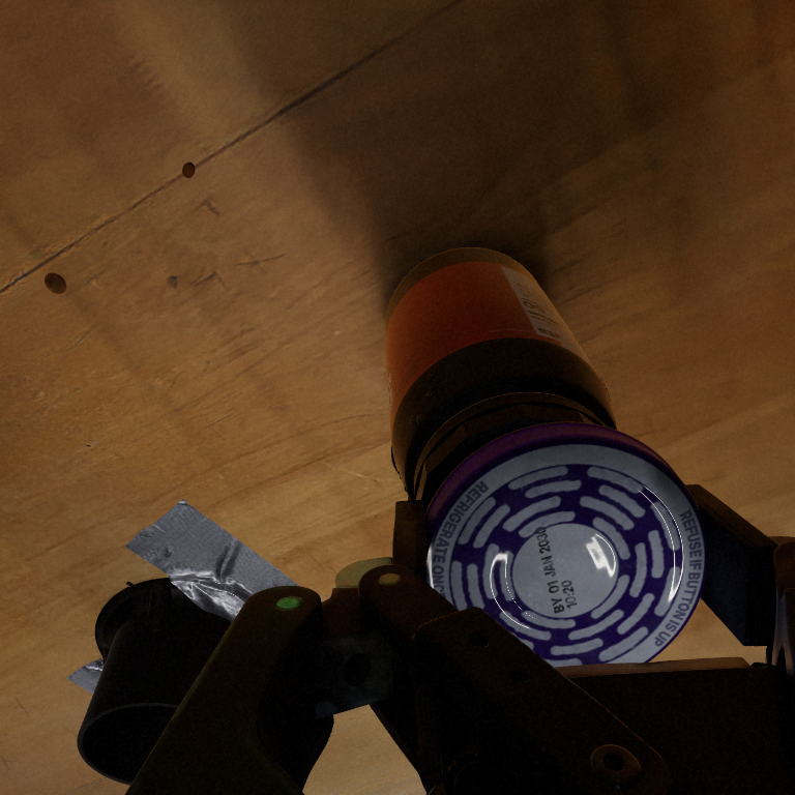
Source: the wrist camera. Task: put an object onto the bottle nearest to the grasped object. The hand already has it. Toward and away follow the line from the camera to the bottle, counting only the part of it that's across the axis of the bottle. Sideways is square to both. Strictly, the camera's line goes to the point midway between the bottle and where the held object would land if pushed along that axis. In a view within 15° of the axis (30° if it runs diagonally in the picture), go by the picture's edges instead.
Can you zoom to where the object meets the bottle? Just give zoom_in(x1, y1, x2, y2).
zoom_in(315, 270, 795, 750)
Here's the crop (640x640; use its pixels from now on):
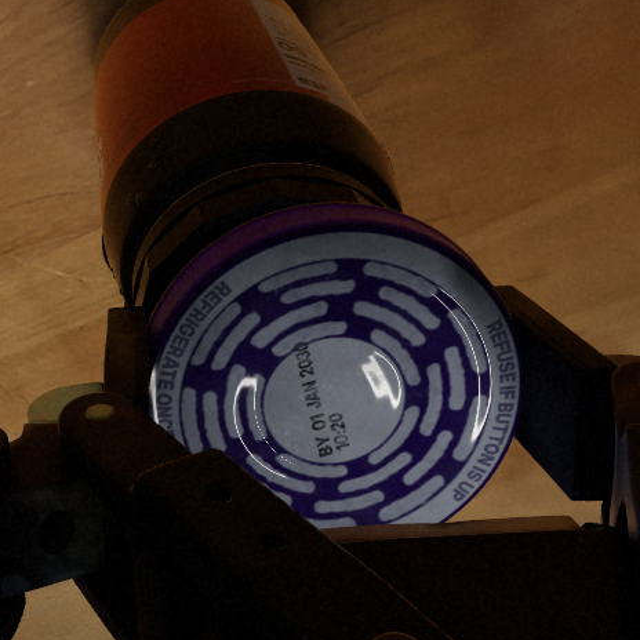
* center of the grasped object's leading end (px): [321, 377]
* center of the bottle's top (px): [281, 319]
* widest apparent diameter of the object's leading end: 374 px
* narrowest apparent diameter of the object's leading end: 327 px
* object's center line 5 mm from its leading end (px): [328, 391]
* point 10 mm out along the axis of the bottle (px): [292, 353]
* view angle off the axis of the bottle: 42.6°
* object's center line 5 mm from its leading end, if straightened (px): [329, 397]
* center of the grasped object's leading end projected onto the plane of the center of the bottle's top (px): [293, 299]
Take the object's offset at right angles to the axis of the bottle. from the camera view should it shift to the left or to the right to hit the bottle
to the left
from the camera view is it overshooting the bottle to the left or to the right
to the right
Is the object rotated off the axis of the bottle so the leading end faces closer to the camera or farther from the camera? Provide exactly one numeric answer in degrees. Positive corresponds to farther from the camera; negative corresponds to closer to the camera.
14.3
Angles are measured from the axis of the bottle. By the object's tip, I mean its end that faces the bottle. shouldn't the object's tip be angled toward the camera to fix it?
yes
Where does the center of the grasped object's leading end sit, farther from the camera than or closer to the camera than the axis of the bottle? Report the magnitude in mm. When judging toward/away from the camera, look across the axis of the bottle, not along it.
4 mm closer
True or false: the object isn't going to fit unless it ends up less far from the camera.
False
